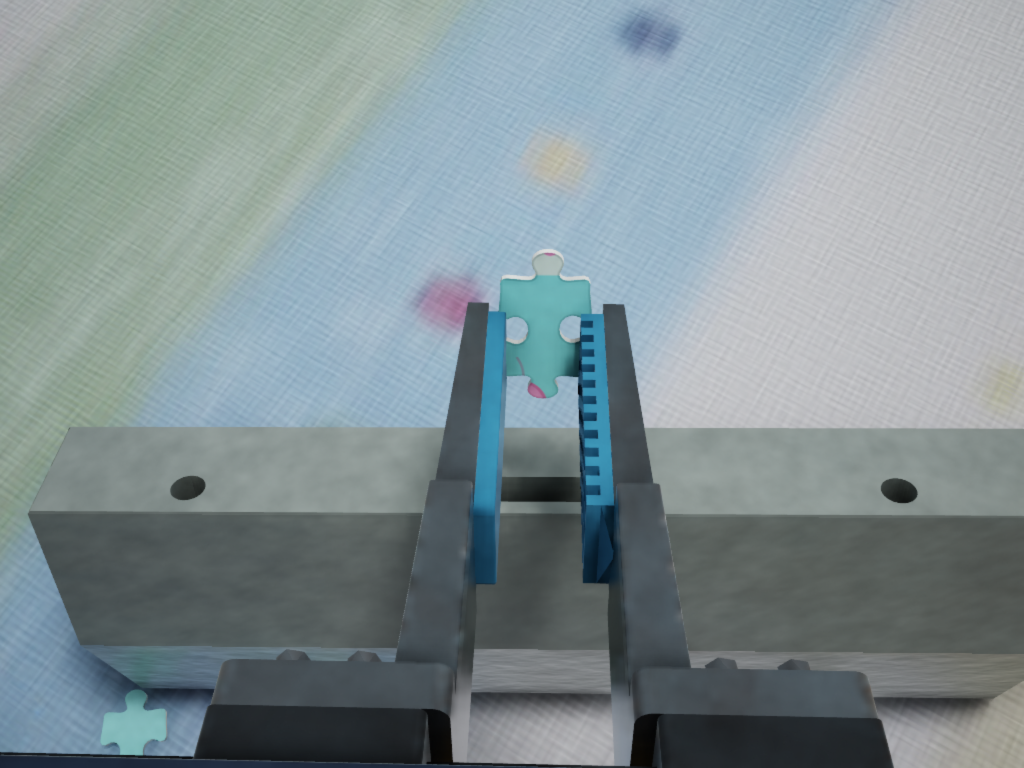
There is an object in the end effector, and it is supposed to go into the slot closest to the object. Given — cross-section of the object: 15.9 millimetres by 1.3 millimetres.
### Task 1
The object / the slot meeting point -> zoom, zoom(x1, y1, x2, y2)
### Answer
zoom(310, 110, 730, 530)
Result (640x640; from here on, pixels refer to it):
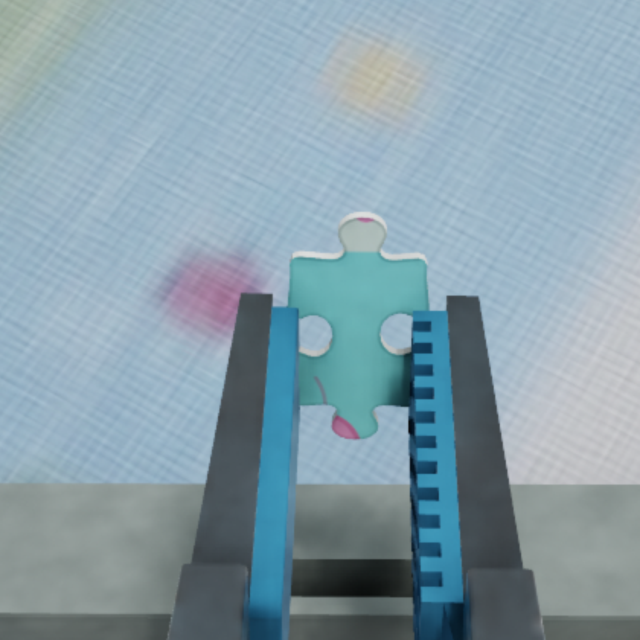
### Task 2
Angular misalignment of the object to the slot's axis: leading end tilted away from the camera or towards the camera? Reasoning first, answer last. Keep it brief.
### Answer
If it were straight, the object would be seen about 50° from end-on
It's seen about 55° from end-on
Its tail end leans 55 - 50 = 5° away from the camera, so its leading end points towards the camera
=> Towards
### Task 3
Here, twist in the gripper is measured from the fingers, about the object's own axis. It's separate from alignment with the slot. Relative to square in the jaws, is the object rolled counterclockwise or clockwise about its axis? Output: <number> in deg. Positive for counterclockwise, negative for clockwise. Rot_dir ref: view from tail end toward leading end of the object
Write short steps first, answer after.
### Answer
Across its leading end, its midline runs from (332, 436) to (377, 437)
Square in the fingers, that would run from (332, 436) to (377, 437)
So it's rolled about 0°
=> 0
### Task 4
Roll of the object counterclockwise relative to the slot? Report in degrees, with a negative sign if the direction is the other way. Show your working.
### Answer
Across its leading end, its midline runs from (332, 436) to (377, 437)
Matched to the slot, that would run from (332, 436) to (377, 437)
So it's rolled about 0°
=> 0
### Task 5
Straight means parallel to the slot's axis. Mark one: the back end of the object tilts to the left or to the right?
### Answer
right
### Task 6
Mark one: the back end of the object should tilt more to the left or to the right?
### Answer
left
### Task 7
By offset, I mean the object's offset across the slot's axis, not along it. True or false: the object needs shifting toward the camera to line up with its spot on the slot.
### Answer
False
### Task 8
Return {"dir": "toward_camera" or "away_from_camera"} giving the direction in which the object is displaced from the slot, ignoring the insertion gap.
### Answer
{"dir": "toward_camera"}
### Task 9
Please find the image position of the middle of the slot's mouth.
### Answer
(349, 577)
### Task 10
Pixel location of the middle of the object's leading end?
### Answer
(354, 436)
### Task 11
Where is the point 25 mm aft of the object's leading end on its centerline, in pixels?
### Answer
(358, 249)
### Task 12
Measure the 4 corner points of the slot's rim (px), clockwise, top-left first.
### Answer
(267, 558), (432, 559), (434, 597), (264, 596)
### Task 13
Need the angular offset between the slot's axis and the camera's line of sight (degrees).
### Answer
46 degrees
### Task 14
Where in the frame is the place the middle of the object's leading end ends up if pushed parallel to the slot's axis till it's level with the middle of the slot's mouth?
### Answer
(356, 605)
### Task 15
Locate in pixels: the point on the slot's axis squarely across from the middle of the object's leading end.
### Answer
(347, 410)
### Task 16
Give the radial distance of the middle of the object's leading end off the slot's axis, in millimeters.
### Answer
5.0 mm
